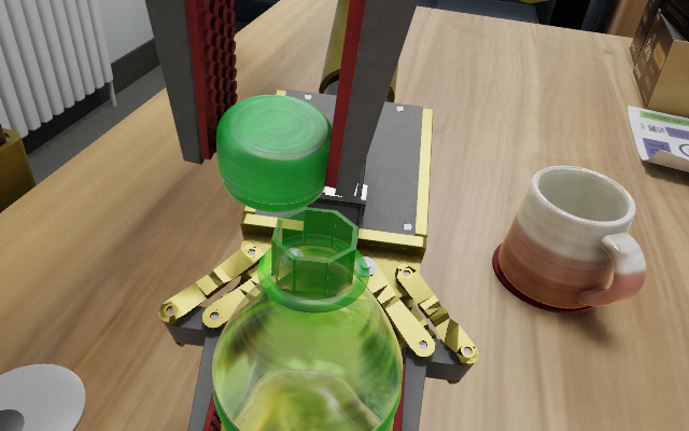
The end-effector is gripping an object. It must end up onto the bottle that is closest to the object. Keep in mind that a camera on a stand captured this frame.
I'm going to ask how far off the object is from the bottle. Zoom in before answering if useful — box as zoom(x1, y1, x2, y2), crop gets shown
zoom(150, 60, 400, 310)
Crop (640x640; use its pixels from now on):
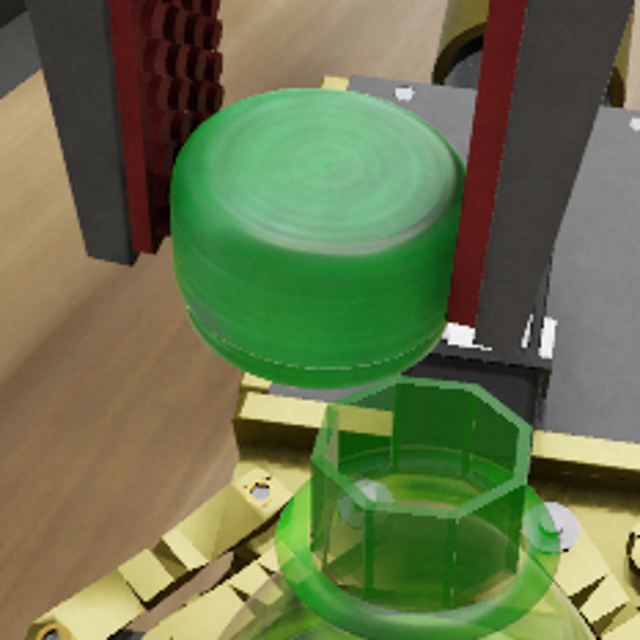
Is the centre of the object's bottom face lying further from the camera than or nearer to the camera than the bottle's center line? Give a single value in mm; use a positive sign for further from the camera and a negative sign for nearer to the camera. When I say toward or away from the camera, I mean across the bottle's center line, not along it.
8.5
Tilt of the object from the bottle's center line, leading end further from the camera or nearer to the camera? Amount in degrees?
Further, 10 degrees
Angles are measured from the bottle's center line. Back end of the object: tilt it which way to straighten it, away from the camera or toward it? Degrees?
Away from the camera, 10°
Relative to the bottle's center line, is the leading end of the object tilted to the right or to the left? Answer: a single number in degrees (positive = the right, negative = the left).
-3
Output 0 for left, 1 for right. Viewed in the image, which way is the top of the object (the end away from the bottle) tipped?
1
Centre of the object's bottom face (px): (319, 294)
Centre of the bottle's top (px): (424, 442)
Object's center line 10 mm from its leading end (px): (323, 221)
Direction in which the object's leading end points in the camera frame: [-0.14, 0.68, 0.72]
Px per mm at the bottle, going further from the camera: 6.0
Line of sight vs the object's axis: 47 degrees
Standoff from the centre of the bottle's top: 13.0 mm
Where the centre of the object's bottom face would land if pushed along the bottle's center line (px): (319, 392)
